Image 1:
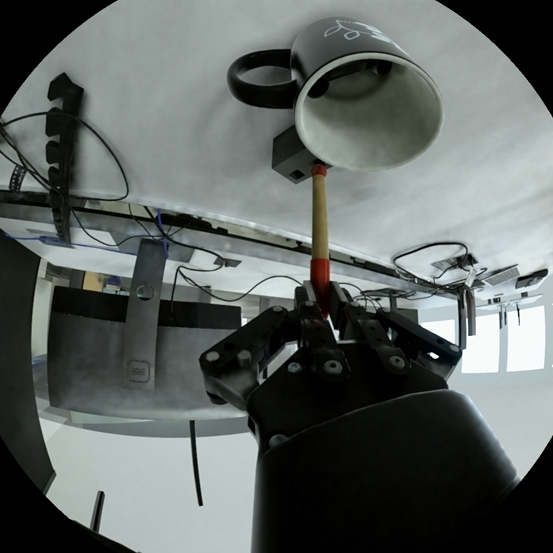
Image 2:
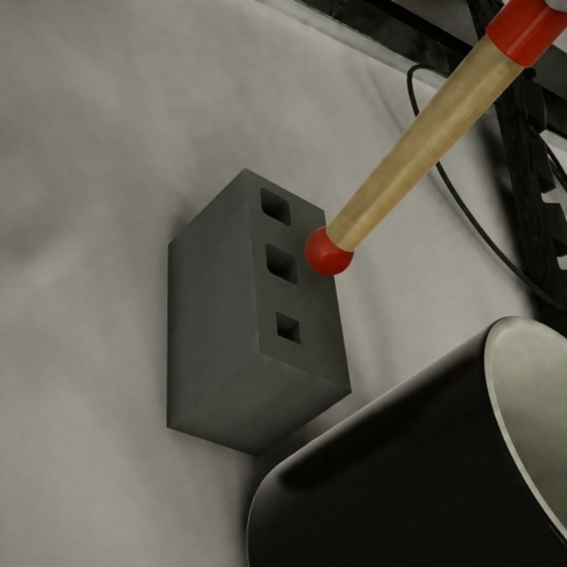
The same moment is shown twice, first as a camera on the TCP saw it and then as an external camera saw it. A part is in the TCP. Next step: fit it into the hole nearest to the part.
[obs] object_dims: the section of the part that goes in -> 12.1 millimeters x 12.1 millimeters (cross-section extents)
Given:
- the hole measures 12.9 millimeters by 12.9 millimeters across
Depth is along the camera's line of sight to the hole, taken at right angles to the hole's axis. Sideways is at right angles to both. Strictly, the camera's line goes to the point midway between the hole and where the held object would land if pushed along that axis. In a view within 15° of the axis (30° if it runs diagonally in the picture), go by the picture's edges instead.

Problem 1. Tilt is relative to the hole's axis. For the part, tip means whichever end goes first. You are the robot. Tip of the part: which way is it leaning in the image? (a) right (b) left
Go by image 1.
a
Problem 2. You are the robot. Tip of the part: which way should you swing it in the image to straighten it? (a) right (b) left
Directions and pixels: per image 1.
b
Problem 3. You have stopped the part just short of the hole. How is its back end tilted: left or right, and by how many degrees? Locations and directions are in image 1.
Left, 2°
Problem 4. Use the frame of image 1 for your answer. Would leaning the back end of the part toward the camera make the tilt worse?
No
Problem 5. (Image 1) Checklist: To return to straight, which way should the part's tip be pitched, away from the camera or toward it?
The tip should be pitched 7° away from the camera.
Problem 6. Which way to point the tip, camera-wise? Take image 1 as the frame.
Away from the camera.
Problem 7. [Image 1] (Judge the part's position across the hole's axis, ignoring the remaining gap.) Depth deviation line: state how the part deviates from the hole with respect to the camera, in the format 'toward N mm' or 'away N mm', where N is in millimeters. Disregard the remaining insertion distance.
toward 7.5 mm
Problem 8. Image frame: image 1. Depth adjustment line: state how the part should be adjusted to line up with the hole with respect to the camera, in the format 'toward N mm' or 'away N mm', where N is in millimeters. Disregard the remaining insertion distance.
away 7.5 mm
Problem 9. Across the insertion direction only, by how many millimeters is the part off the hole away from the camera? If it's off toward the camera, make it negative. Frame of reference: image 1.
-7.5 mm
